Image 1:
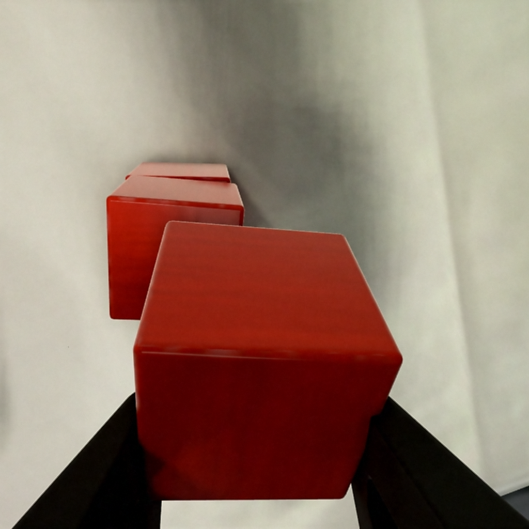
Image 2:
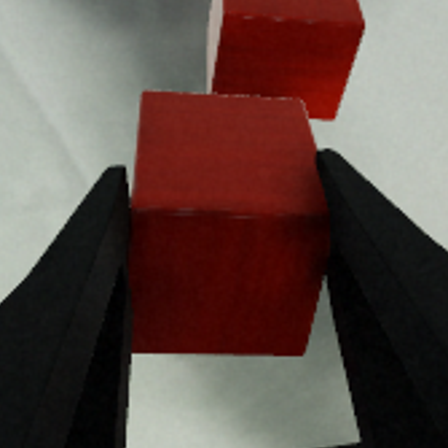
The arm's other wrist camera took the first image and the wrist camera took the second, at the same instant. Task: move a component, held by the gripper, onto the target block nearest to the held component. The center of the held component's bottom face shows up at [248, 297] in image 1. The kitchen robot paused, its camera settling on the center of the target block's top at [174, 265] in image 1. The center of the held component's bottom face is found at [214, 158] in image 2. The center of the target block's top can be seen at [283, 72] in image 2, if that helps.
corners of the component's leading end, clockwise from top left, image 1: [165, 217], [345, 231], [312, 358], [166, 352]
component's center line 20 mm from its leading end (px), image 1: [254, 376]
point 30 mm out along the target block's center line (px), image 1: [162, 326]
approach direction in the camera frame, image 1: [-0.12, -0.36, 0.93]
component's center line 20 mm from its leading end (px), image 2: [220, 235]
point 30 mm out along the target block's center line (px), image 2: [297, 184]
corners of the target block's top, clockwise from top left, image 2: [223, 12], [368, 25], [335, 124], [206, 114]
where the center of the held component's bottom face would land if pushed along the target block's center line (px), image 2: [213, 76]
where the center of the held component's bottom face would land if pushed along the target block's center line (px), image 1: [240, 257]
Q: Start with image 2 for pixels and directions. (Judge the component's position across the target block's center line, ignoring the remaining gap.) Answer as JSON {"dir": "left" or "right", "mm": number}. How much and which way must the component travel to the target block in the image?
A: {"dir": "right", "mm": 16.0}
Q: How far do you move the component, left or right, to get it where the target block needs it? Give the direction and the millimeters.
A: 16.0 mm right
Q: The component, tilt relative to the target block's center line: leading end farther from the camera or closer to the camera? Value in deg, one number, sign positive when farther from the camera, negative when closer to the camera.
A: 11.8
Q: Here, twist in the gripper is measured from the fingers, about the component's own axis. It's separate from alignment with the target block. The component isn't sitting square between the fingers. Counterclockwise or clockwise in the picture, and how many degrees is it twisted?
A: Clockwise, 9.4°
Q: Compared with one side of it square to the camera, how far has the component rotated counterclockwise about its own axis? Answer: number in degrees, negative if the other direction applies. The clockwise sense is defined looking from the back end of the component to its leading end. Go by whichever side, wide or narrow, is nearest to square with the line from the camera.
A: -10.2
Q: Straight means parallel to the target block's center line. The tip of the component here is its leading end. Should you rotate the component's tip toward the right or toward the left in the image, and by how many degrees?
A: Toward the right, 3.8°
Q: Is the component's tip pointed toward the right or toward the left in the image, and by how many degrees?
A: Toward the left, 3.8°
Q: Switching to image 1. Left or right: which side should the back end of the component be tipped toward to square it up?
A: Right
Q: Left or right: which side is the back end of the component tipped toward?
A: Left
